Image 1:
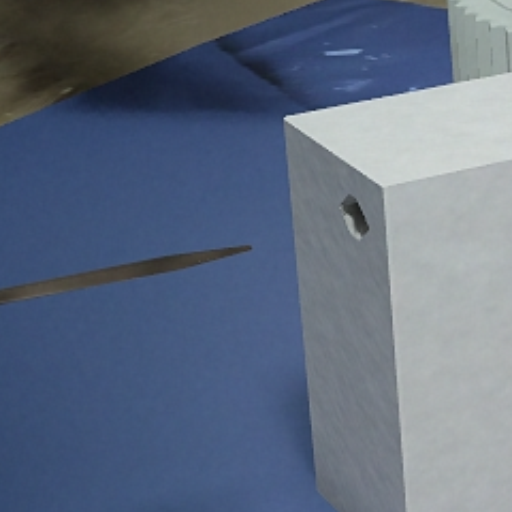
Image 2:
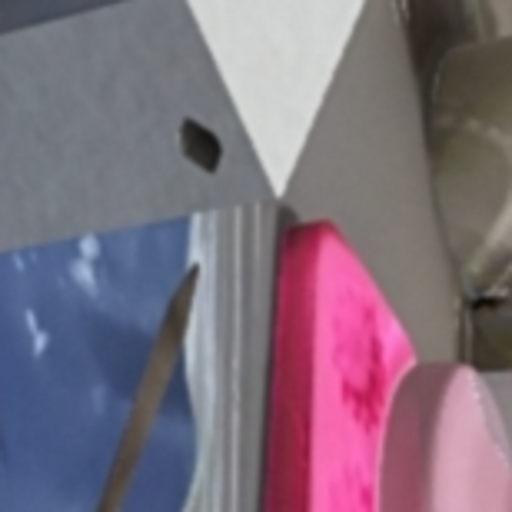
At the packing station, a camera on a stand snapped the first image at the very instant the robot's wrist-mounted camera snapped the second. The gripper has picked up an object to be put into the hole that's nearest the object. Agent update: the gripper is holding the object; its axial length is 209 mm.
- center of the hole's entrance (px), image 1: (354, 217)
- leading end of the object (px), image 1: (250, 247)
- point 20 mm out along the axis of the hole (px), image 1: (208, 249)
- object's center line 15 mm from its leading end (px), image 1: (135, 270)
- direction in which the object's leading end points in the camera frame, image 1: [0.84, -0.20, 0.50]
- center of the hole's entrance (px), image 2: (199, 146)
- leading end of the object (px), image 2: (197, 264)
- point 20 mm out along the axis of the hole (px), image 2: (153, 236)
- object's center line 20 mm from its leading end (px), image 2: (157, 373)
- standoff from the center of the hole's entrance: 17.0 mm
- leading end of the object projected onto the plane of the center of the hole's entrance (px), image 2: (233, 187)
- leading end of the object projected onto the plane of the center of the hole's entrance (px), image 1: (376, 219)
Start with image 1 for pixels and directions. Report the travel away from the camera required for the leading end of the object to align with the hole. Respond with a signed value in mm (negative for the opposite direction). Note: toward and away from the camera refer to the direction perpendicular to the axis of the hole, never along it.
7.2
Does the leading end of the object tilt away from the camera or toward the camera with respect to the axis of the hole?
away
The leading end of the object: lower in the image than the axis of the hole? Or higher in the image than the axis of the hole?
lower
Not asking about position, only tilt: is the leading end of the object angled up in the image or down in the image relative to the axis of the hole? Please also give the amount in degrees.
1° down
